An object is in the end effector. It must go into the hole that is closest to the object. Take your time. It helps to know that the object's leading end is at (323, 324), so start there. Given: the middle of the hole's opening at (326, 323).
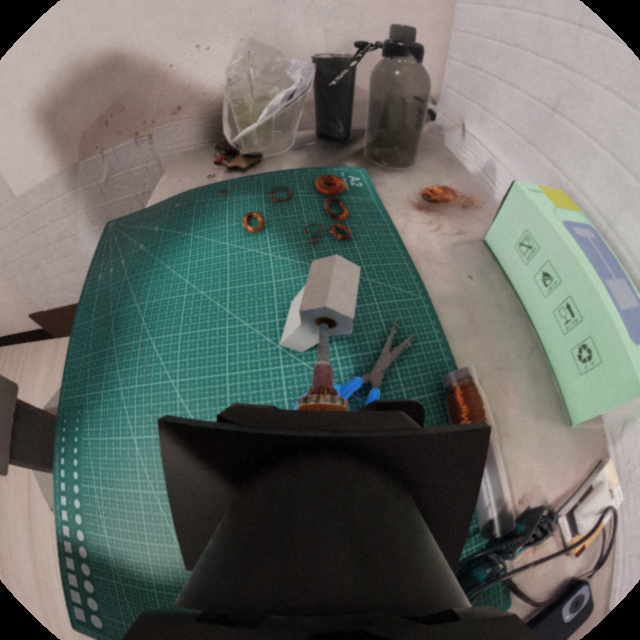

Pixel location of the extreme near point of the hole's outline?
(327, 318)
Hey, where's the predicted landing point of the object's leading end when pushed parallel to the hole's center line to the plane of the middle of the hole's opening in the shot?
(325, 318)
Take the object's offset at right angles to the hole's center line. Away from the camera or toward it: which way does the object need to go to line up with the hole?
away
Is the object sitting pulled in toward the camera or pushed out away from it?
Pulled in toward the camera, 6 mm.
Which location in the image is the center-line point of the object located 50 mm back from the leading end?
(322, 394)
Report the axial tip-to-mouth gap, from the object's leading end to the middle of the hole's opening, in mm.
5 mm
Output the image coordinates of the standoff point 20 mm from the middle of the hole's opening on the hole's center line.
(321, 347)
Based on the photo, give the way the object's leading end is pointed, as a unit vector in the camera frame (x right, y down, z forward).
[0.02, -0.87, 0.50]
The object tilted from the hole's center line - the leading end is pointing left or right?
Left
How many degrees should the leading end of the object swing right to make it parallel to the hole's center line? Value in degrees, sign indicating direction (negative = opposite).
9.2
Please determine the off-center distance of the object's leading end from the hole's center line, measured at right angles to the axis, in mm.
6 mm
